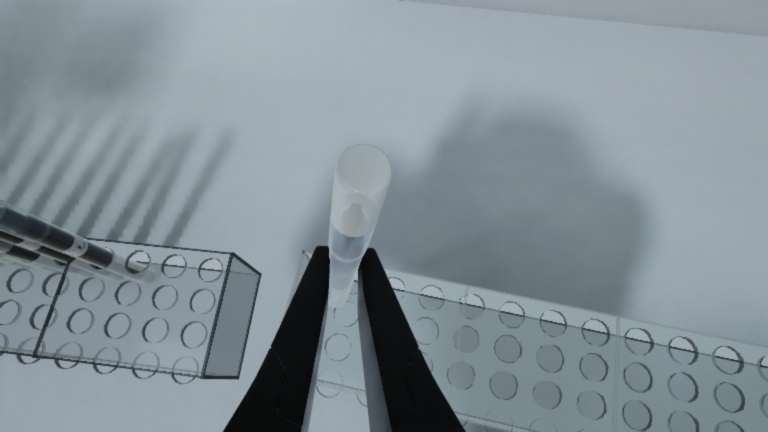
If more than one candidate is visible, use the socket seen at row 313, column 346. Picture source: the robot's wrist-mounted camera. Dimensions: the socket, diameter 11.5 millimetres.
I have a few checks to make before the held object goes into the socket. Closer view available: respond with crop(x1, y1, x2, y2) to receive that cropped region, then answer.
crop(290, 260, 390, 360)
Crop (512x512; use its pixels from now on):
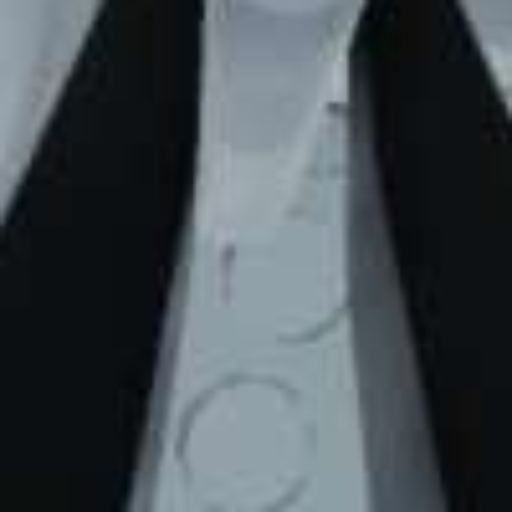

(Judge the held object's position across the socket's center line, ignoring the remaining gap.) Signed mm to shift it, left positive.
-2.7 mm

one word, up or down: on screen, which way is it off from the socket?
up

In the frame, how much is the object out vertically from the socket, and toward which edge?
5.2 mm, toward the top edge

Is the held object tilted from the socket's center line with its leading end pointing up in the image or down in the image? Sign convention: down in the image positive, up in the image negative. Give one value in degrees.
-0.7

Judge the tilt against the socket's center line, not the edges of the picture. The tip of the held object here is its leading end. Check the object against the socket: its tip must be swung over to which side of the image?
Right

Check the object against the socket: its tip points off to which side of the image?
Left
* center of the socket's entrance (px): x=287, y=273
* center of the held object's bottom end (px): x=237, y=191
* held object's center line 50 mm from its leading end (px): x=264, y=67
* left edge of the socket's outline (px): x=223, y=274
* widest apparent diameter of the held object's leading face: 112 px
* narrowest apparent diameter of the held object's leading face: 108 px
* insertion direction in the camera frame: [0.05, 0.35, 0.94]
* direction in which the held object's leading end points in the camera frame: [-0.14, 0.34, 0.93]

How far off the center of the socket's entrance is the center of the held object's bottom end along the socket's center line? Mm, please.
Can't tell exactly from nearly end-on: roughly 0 to 21 mm. A side view would settle it.
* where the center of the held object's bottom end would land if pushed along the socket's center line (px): x=260, y=216
